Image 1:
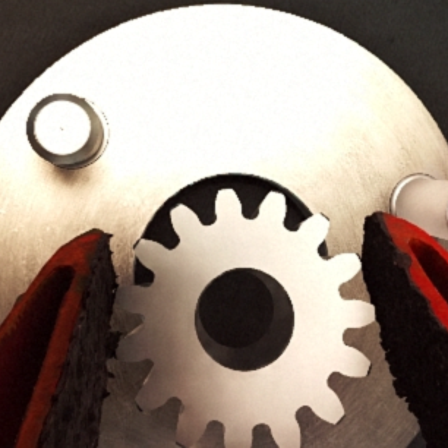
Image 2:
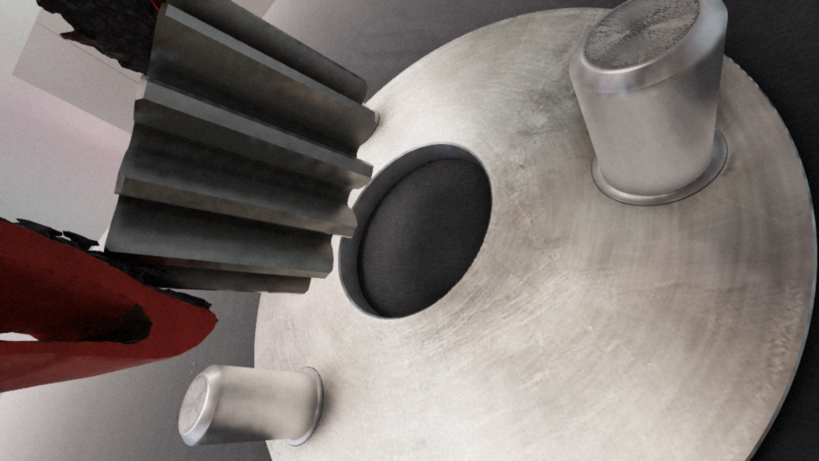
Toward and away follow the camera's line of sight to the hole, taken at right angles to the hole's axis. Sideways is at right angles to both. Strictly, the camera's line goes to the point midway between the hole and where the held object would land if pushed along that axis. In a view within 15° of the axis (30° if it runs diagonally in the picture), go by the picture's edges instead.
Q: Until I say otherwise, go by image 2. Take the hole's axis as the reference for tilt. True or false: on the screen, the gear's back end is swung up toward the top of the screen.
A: False
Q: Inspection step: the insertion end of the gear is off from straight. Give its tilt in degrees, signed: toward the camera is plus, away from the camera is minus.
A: 2°
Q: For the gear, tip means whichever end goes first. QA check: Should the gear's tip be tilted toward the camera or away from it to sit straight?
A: The tip should be tilted 2° away from the camera.
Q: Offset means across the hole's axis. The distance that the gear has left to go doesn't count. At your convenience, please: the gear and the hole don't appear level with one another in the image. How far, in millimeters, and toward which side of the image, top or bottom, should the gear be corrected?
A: Toward the top, 3.5 mm
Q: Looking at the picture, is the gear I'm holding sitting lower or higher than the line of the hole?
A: lower
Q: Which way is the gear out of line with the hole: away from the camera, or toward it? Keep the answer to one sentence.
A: It is out of line toward the camera.
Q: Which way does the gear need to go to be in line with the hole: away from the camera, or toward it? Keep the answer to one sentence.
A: It needs to go away from the camera.
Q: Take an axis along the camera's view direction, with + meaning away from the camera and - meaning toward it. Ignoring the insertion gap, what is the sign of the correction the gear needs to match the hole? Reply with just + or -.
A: +
